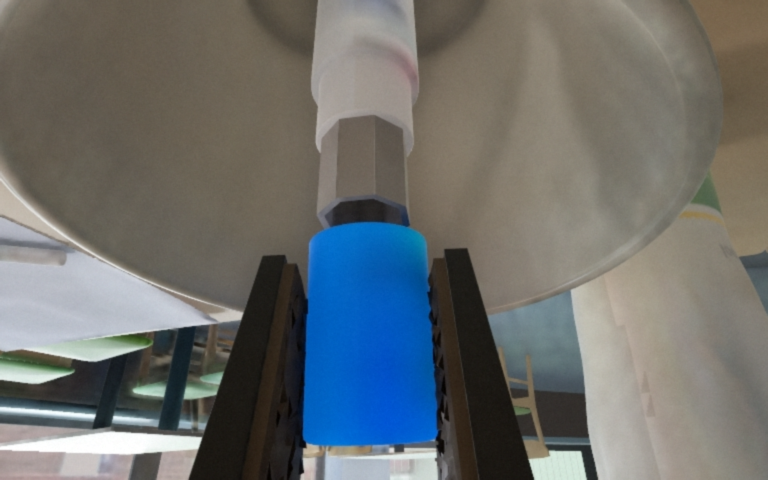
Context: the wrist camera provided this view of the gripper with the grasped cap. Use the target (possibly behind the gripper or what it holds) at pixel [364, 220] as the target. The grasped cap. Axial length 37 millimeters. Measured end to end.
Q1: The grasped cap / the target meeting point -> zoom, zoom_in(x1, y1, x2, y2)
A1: zoom_in(240, 80, 600, 440)
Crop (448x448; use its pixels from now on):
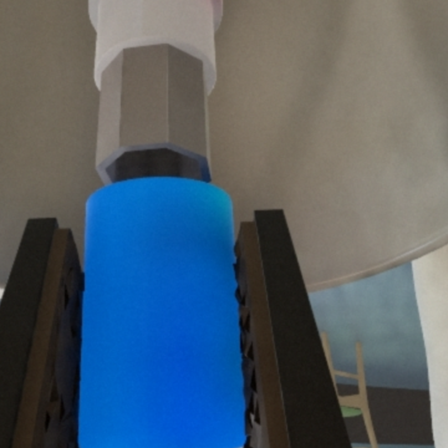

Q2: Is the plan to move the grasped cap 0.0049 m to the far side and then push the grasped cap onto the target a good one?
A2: Not yet. That move goes the wrong way. Swing the grasped cap's rear end 7° to the near side, pivoting on its leading end. Move the grasped cap 0.0049 m to the near side. Then guide it straight on.
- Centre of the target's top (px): (154, 174)
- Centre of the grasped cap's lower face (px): (159, 205)
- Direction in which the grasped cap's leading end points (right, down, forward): [-0.03, -0.93, 0.36]
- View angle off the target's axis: 60°
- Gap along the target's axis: 0.0030 m
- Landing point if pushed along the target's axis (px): (159, 189)
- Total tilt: 7°
